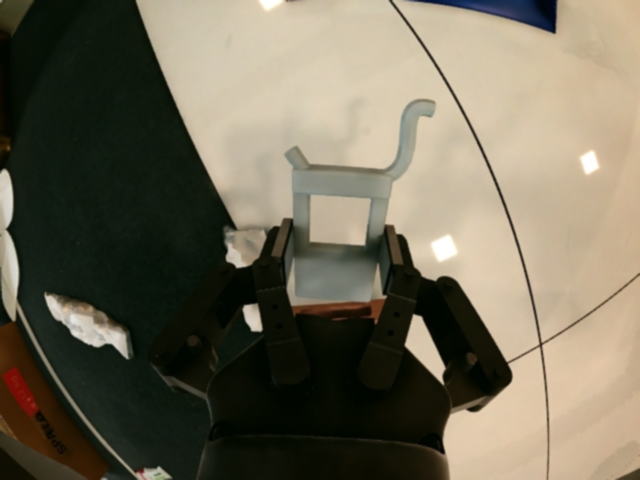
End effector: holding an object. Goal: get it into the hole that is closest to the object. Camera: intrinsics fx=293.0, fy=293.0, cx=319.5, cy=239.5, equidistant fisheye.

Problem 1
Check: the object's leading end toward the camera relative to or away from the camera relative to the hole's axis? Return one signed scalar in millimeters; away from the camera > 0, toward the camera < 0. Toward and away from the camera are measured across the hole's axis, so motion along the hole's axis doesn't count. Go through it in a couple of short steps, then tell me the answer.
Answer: Leading end at [332, 297], hole at [334, 312]
Gap along the axis ≈ 19.0 mm
Pushed straight in, it lands at [337, 314]
Its miss has a component of 2.5 px toward the camera
Scale that way ≈ 1.06 px/mm
Offset = 2.5 / 1.06 = 2.4 mm
=> -2.4

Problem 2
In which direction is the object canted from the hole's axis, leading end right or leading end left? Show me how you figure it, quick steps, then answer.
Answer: Leading end at [332, 297]
50 mm back along its center line: [338, 234]
If it were straight, that would be at [316, 237]
The difference has a component of 21.3 px right
At about 1.78 px/mm, that's 21.3 / 1.78 = 12.0 mm
Its rear end leans asin(12.0 / 50) = 14° that way, so its leading end points left
=> Left

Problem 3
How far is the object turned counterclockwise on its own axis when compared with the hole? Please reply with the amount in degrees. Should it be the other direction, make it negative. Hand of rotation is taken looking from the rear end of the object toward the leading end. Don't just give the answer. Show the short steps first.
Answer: Across its leading end, its midline runs from [295, 294] to [369, 299]
Matched to the hole, that would run from [295, 293] to [369, 299]
So it's rolled about 1° counterclockwise
=> 1
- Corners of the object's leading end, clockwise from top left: [296, 290], [369, 295], [370, 303], [294, 298]
